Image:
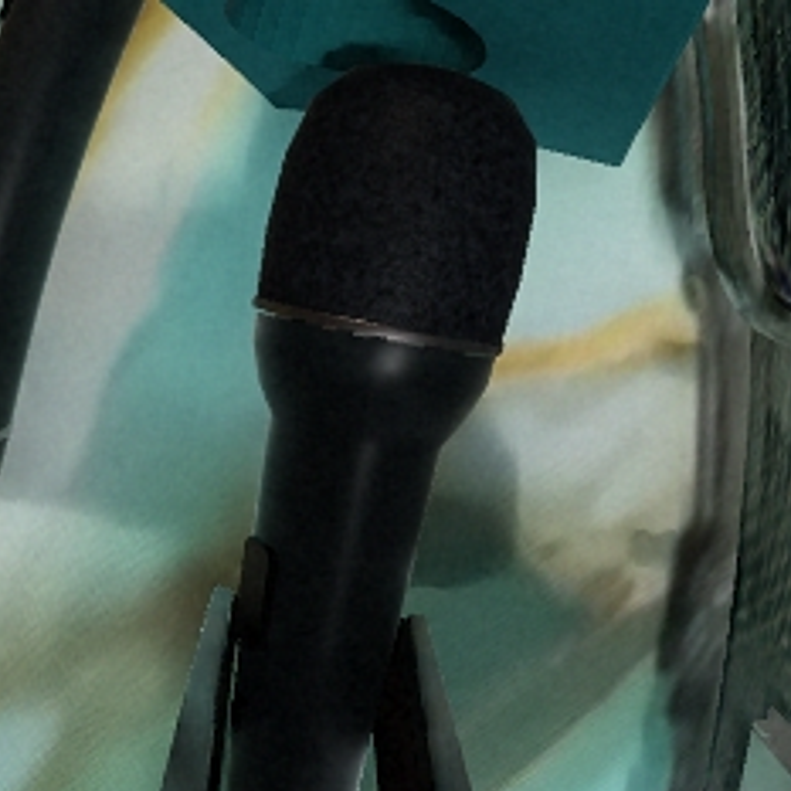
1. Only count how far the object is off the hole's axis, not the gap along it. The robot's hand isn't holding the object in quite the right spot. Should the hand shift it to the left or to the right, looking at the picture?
It should shift it to the left.

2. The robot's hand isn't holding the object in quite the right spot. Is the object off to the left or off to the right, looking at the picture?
It's off to the right.

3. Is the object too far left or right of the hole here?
right

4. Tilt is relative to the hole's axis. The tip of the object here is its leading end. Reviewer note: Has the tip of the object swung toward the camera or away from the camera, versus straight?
The tip has swung 5° toward the camera.

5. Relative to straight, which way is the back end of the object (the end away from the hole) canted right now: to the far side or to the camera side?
Far side

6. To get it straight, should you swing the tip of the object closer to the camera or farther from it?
farther
